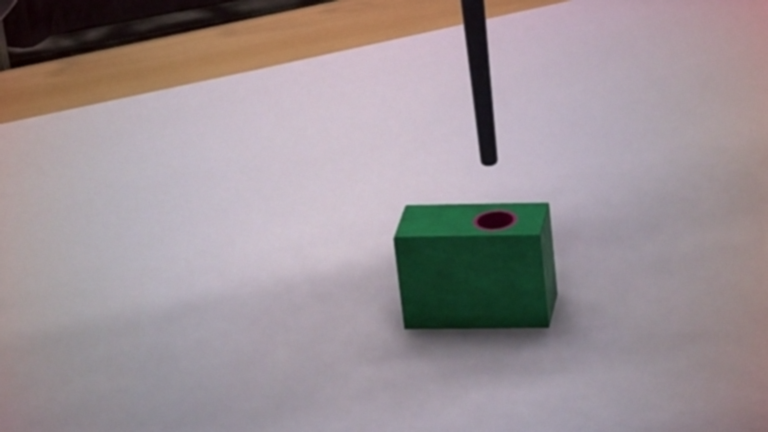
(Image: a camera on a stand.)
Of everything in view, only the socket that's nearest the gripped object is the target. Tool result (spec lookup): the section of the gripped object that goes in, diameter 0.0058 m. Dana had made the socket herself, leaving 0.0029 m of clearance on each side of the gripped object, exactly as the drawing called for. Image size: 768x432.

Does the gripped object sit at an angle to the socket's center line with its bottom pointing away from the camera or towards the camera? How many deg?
0.6 deg away
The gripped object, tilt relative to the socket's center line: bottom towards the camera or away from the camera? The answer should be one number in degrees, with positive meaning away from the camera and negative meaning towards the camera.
+0.6
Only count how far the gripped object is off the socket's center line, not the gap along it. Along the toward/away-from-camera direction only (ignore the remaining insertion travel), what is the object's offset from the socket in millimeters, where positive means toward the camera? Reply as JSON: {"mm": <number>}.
{"mm": 5}
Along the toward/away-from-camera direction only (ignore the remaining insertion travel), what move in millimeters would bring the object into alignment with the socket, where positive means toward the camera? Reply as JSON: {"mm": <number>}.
{"mm": -5}
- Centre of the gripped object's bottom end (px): [489, 163]
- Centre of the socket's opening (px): [495, 220]
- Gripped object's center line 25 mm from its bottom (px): [481, 91]
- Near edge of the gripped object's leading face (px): [489, 167]
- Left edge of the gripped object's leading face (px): [480, 164]
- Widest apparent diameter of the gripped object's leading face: 17 px
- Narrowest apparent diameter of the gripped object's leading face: 8 px
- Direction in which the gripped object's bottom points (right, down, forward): [0.11, 0.88, 0.46]
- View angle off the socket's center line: 63.0 deg
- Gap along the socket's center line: 22 mm
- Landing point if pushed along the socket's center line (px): [496, 228]
